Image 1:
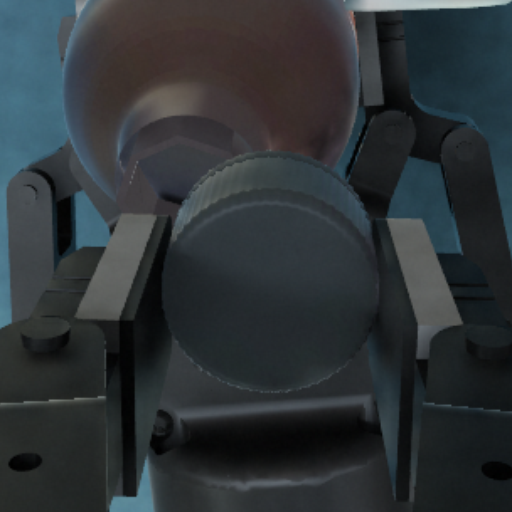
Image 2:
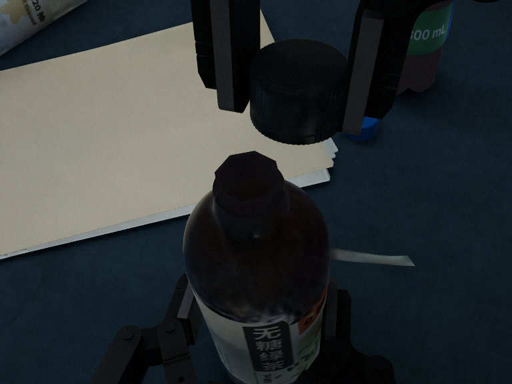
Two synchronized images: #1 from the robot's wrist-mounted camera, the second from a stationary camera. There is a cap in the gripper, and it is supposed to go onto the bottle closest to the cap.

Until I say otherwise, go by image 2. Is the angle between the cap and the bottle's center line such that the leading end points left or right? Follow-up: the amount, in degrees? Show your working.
Leading end at (297, 114)
10 mm back along its center line: (298, 88)
If it were straight, that would be at (297, 91)
The difference has a component of 2.0 px right
At about 3.33 px/mm, that's 2.0 / 3.33 = 0.6 mm
Its rear end leans asin(0.6 / 10) = 3° that way, so its leading end points left
So: 3° left
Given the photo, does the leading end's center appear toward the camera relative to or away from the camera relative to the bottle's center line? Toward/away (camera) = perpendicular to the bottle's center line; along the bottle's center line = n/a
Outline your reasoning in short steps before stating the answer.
Image 2: leading end at (297, 114), bottle at (247, 176)
Image 1: leading end at (272, 244), bottle at (185, 198)
Let g be the gap along the axis, d the offset away from image 2's camera, and s the offset to the right in image 2
s ≈ 17.7 mm
In image 2 it looks 17.5 mm out along the axis: 0.61 g + 0.79 d - 0.06 s = 17.5
In image 1 it looks 3.9 mm out along the axis: 0.48 g - 0.76 d - 0.45 s = 3.9
Solving: g = 27.9 mm, d = 2.0 mm
So: away
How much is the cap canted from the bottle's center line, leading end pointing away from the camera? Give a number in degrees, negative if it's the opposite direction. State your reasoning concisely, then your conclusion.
If it were straight, the cap would be seen about 44° from end-on
It's seen about 53° from end-on
Its rear end leans 53 - 44 = 9° away from the camera, so its leading end points toward the camera
So: -9
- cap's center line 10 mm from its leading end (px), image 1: (271, 270)
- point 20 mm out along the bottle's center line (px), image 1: (172, 257)
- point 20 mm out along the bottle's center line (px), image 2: (243, 139)
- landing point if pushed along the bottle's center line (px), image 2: (296, 168)
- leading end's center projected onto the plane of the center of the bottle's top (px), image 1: (278, 162)
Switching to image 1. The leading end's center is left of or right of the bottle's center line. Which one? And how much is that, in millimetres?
15.0 mm right
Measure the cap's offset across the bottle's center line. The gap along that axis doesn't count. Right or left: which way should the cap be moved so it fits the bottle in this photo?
left
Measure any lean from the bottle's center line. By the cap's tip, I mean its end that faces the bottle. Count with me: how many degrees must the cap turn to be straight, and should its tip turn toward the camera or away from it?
9 degrees, toward the camera.
